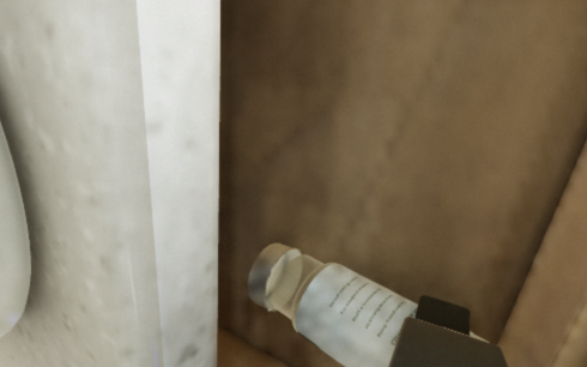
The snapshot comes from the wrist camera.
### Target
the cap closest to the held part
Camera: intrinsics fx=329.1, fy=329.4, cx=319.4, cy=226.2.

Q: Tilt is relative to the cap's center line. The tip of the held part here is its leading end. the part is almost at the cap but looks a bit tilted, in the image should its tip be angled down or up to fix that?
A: its tip should be angled down.
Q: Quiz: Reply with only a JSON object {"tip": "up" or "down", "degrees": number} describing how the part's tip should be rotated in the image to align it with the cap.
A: {"tip": "down", "degrees": 7}
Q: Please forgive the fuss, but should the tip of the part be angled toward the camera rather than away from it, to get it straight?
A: Yes
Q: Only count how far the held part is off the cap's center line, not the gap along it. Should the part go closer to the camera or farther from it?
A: Farther
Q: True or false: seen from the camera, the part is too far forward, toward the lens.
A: True
